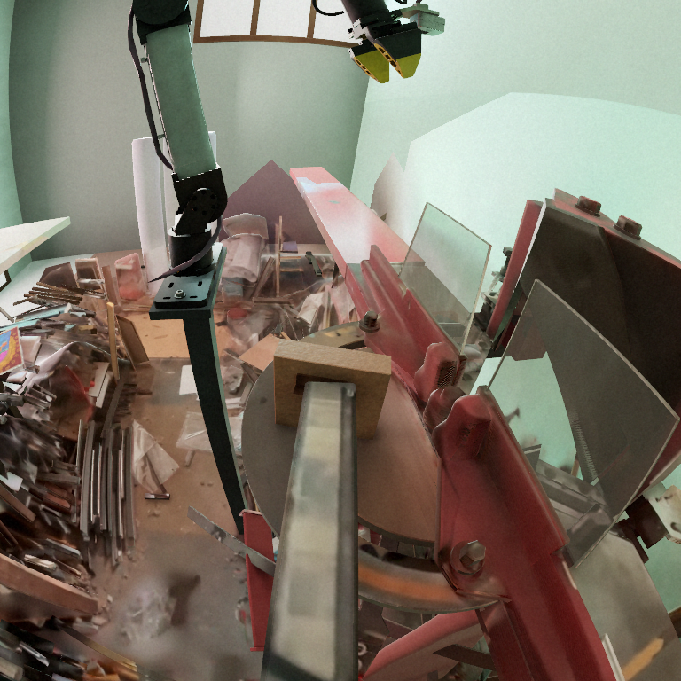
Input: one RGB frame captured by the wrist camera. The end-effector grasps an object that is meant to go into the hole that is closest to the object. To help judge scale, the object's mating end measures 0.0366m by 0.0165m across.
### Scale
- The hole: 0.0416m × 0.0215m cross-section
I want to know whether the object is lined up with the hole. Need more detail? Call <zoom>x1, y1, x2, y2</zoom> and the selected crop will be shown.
<zoom>230, 350, 450, 570</zoom>
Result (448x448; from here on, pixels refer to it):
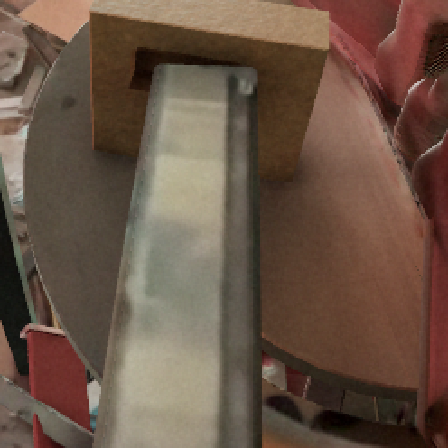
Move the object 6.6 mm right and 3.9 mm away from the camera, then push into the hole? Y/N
No. That move goes the wrong way. Swing the object's back end 8° left and 5° away from the camera, pivoting on its leading end. Turn it 2° clockwise, as seen from its back end. Shift the object 6.6 mm left and 3.9 mm away from the camera. Then slide it straight in.
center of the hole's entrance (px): (186, 76)
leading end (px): (204, 83)
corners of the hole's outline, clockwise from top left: (129, 45), (247, 64), (239, 106), (128, 88)
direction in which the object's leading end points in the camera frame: [-0.04, -0.52, 0.85]
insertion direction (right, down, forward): [0.12, -0.57, 0.81]
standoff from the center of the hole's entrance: 5.4 mm
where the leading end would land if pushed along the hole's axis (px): (206, 73)
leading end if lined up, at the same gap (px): (183, 87)
